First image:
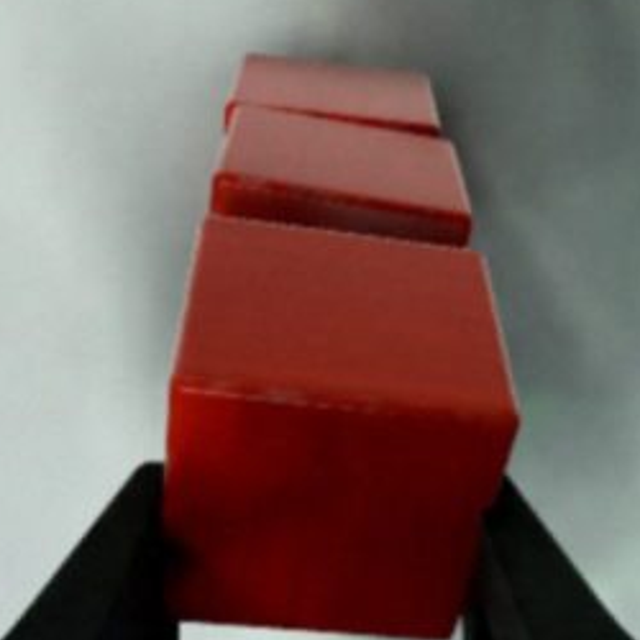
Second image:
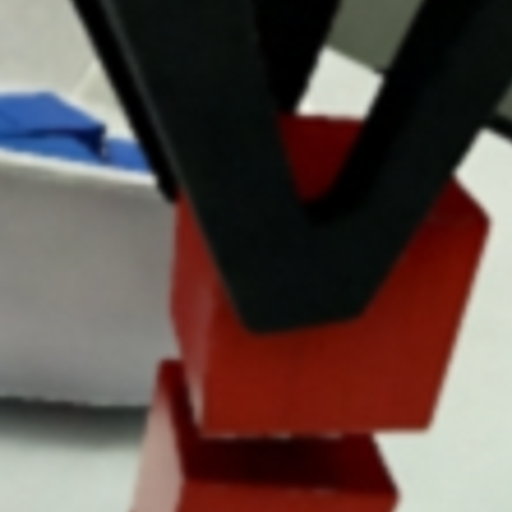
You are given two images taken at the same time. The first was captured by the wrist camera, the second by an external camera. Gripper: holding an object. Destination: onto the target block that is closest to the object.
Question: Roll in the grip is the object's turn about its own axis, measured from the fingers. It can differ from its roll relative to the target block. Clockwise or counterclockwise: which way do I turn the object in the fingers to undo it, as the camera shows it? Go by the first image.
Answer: counterclockwise
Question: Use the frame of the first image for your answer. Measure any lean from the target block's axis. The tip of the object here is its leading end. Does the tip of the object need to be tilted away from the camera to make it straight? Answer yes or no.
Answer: yes
